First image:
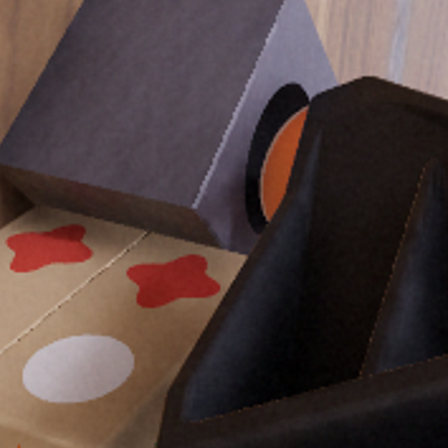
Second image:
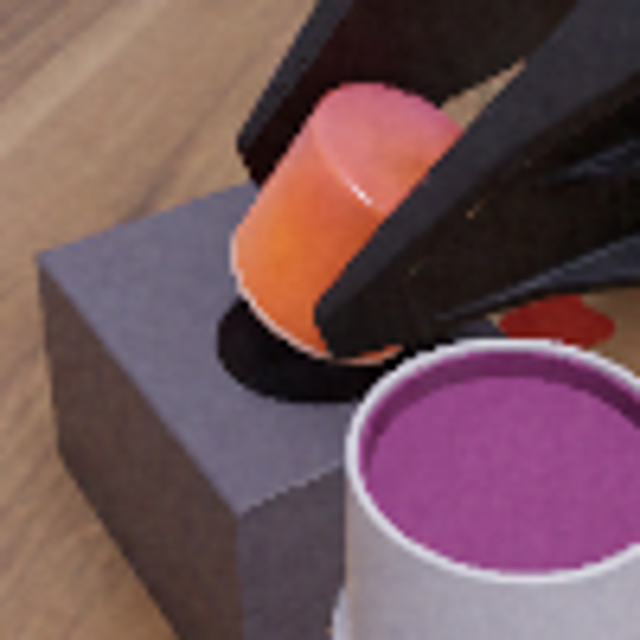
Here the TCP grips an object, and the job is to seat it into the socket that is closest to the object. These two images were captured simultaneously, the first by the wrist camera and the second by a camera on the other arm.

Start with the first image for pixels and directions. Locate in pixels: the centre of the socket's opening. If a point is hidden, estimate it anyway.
[281, 159]
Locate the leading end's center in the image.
[321, 172]
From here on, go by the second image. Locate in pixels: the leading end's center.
[323, 281]
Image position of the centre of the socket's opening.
[321, 334]
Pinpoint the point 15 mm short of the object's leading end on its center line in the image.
[374, 208]
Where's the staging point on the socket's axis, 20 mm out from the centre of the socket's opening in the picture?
[319, 212]
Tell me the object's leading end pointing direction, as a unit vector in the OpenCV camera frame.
[-0.49, 0.73, 0.48]
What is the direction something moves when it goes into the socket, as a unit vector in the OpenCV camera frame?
[-0.02, 0.90, 0.44]
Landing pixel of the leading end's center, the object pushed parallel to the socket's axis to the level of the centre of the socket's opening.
[324, 330]
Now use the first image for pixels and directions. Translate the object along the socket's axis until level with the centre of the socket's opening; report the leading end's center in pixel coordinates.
[280, 164]
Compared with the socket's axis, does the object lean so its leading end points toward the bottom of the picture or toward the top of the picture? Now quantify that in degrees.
8° up
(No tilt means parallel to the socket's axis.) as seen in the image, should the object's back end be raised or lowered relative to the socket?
it should be raised.
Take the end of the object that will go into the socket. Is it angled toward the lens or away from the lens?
Away from the lens
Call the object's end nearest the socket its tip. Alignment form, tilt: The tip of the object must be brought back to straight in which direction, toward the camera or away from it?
The tip must be brought back 28° toward the camera.
